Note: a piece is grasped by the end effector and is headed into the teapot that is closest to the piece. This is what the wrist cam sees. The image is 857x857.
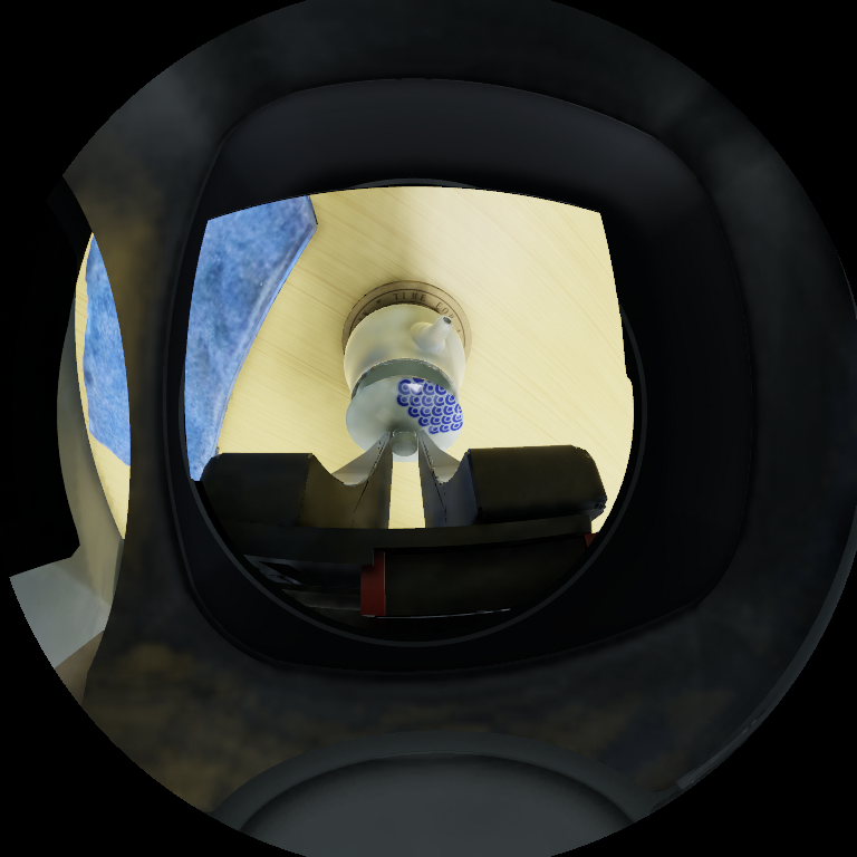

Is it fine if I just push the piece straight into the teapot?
Not yet. Swing the piece's back end 5° closer to the camera, pivoting on its leading end. Then guide it straight in.
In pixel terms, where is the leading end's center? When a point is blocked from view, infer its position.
(404, 411)
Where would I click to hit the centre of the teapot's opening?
(404, 407)
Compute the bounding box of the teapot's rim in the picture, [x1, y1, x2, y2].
[354, 362, 454, 443]
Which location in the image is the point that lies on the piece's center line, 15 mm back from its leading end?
(404, 430)
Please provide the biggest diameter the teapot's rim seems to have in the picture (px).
101
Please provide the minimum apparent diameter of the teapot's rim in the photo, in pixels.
81
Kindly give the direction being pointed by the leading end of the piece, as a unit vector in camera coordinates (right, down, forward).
[-0.05, -0.72, 0.69]
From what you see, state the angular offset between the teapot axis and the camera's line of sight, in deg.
37
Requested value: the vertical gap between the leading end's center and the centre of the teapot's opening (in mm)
3.8
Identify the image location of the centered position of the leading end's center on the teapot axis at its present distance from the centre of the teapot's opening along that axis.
(404, 411)
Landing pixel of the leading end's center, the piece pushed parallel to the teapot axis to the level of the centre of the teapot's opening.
(404, 407)
